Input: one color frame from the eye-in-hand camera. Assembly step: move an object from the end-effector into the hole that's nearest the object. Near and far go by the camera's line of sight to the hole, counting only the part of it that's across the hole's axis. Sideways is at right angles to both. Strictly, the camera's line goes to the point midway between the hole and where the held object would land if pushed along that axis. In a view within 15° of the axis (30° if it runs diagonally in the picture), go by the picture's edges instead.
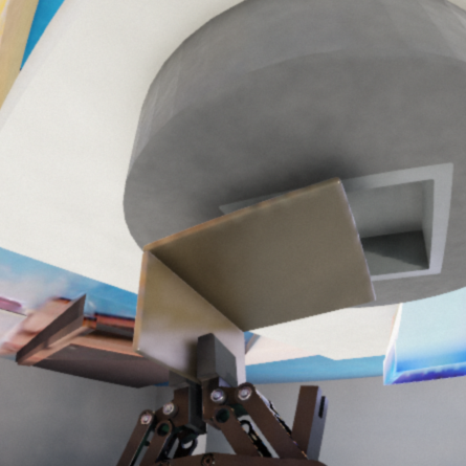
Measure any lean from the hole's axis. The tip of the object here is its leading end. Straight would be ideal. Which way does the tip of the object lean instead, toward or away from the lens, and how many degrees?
Away from the lens, 10°

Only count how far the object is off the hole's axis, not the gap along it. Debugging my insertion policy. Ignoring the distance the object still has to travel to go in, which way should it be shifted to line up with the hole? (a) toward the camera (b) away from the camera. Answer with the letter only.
b

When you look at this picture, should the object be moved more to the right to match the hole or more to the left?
right

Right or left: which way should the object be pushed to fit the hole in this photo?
It should be pushed to the right.

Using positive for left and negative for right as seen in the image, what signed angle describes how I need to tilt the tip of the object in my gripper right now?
-7°

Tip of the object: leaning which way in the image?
Left
